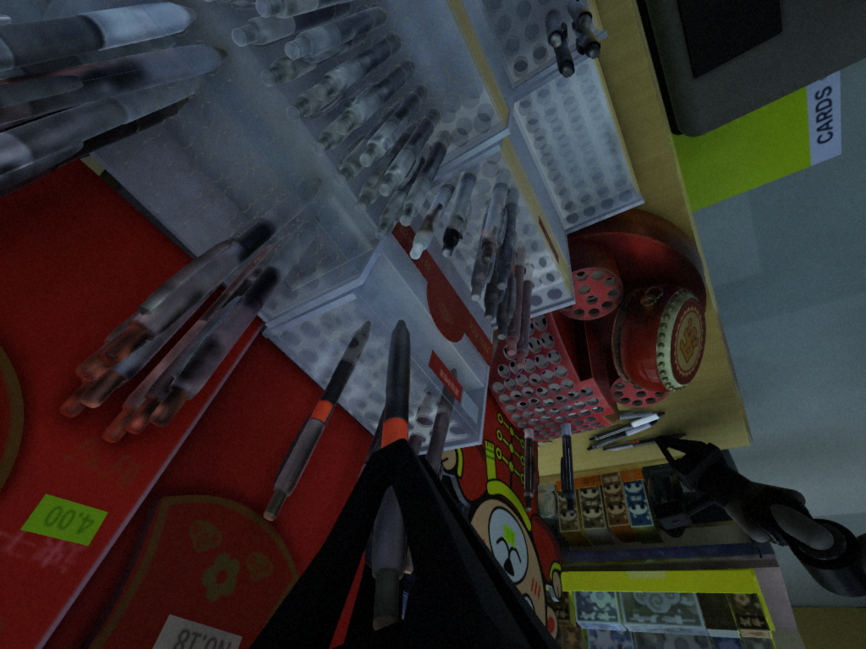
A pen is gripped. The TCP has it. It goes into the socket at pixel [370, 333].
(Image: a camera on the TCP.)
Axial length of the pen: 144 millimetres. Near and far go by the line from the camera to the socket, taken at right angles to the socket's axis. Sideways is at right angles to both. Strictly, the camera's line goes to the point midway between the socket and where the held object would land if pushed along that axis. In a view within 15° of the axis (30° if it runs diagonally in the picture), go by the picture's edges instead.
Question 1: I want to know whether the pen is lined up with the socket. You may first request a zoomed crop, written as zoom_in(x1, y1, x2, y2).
zoom_in(320, 240, 470, 390)
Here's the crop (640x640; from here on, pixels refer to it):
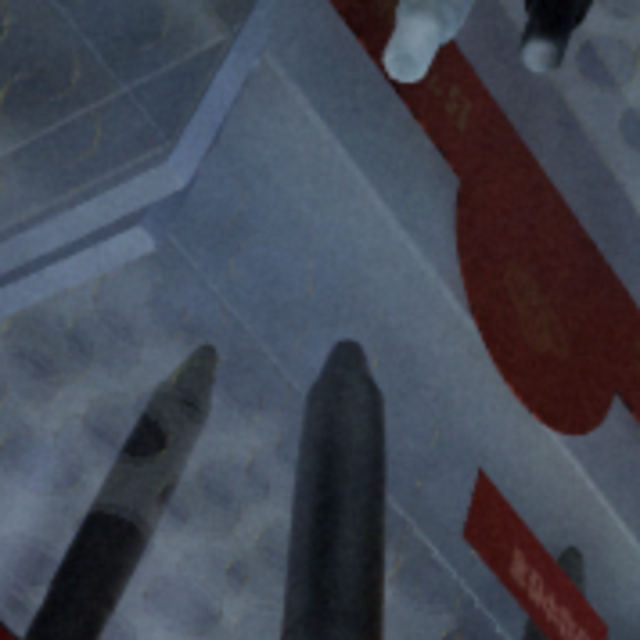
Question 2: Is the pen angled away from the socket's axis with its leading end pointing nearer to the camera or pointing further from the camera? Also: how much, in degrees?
further, 12°
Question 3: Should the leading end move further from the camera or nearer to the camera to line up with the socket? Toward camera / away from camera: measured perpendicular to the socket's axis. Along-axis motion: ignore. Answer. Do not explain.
further
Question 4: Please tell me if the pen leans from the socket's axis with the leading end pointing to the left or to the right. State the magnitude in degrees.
left, 8°
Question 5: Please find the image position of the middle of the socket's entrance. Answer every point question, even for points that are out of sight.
(216, 399)
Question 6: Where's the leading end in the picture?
(347, 347)
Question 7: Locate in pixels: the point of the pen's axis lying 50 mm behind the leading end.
(334, 601)
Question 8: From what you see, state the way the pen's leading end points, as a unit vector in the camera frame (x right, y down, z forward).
[-0.04, -0.55, 0.84]
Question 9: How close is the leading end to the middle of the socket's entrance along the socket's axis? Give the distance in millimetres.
2.1 mm
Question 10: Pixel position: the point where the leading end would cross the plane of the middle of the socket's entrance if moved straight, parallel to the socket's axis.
(351, 337)
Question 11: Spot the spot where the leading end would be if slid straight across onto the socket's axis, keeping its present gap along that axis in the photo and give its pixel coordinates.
(211, 409)
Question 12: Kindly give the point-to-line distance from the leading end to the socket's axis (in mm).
24.6 mm
